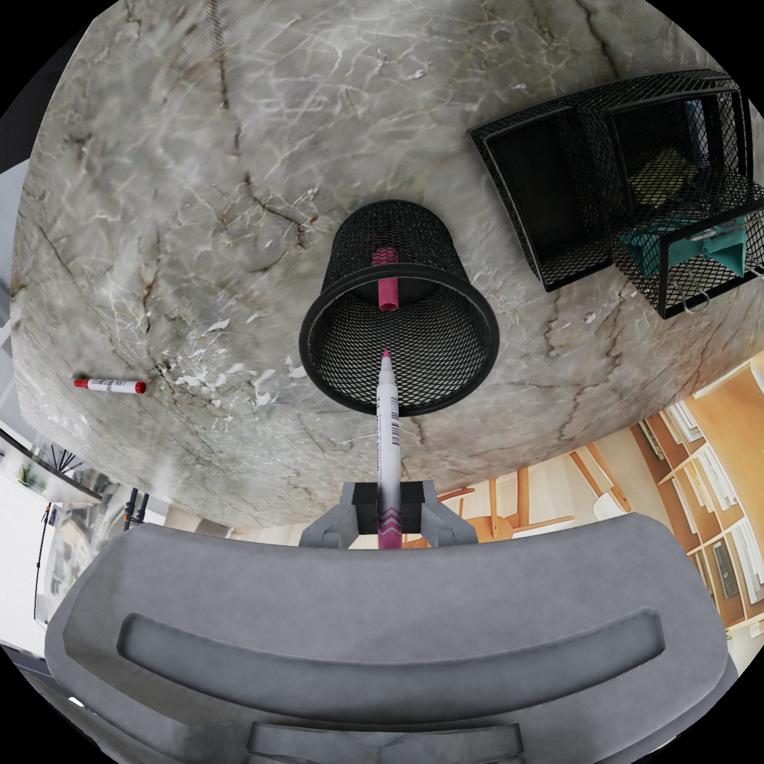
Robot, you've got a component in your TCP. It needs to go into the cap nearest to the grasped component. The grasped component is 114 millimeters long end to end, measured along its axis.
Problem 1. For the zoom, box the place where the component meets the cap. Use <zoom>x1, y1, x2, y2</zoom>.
<zoom>320, 270, 450, 400</zoom>
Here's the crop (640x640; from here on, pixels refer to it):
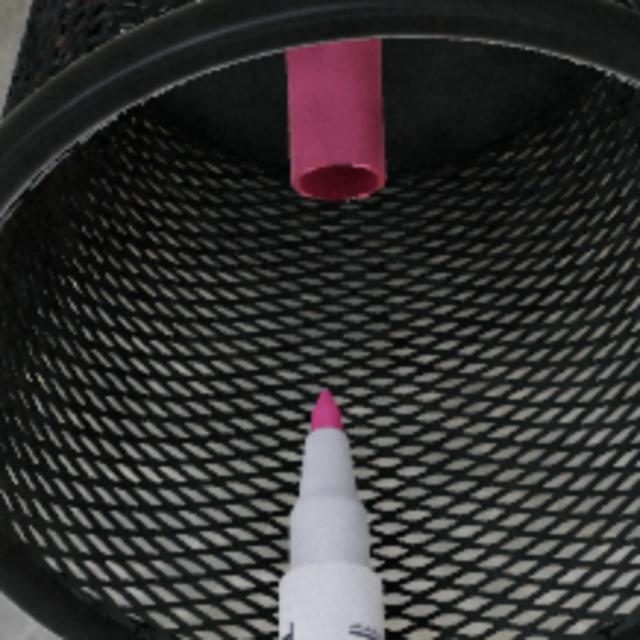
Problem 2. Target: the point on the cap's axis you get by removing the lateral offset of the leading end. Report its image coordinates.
[345, 377]
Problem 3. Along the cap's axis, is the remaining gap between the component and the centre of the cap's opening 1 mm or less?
no
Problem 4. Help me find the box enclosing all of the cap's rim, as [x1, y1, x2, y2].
[297, 164, 379, 198]
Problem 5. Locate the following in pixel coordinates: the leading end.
[325, 392]
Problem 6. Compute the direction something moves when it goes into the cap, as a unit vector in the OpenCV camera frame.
[-0.03, -0.98, 0.19]
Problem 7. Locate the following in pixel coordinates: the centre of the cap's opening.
[338, 182]
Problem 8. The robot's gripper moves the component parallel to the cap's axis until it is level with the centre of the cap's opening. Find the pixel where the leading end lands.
[319, 201]
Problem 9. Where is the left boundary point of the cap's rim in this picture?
[297, 183]
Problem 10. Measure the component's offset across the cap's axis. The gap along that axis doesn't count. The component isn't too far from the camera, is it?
Yes, it is.
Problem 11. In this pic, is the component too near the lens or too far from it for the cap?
Too far
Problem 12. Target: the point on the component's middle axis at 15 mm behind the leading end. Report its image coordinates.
[328, 508]
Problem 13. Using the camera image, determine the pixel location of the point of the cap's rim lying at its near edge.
[338, 164]
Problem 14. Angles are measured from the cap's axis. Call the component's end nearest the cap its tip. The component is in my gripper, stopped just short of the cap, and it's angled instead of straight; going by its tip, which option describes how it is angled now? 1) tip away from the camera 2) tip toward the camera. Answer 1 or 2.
1
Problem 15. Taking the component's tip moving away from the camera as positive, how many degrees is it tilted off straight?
17°
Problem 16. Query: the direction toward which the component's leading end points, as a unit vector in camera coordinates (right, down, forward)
[-0.01, -0.88, 0.47]
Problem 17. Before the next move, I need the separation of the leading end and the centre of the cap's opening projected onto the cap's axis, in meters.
0.0233
